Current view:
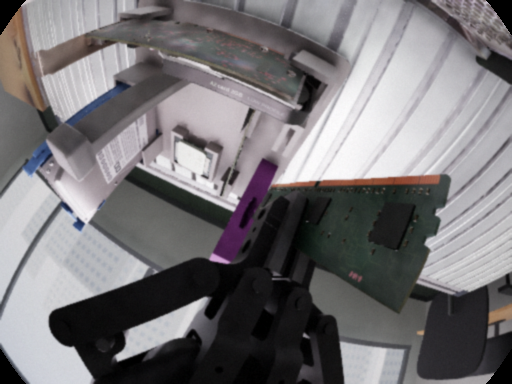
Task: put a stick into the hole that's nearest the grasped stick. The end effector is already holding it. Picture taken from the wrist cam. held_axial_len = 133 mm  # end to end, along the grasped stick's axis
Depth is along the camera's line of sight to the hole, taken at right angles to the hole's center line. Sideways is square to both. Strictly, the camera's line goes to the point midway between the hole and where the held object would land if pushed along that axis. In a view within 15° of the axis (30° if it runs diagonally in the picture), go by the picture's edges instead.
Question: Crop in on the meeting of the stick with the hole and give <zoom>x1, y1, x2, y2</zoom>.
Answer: <zoom>160, 60, 420, 320</zoom>
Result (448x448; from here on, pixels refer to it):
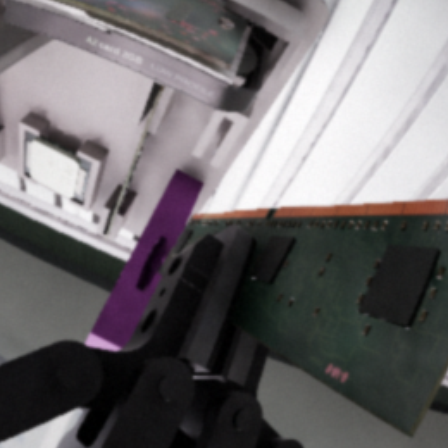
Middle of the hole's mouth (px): [153, 262]
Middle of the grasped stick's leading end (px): [176, 243]
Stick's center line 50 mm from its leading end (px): [216, 252]
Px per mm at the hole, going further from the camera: 1.7
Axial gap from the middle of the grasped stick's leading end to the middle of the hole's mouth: 26.9 mm
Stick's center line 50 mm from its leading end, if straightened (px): [225, 172]
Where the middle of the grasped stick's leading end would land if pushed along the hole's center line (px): [158, 269]
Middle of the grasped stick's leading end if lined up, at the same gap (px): [170, 235]
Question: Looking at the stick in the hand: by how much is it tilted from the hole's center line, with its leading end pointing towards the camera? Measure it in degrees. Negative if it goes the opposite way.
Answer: -31
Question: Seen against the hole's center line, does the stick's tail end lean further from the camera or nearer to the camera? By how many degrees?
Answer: Nearer, 31 degrees
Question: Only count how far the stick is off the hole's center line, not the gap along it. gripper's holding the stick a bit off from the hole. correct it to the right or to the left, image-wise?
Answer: to the left
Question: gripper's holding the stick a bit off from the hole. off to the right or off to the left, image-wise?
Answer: to the right
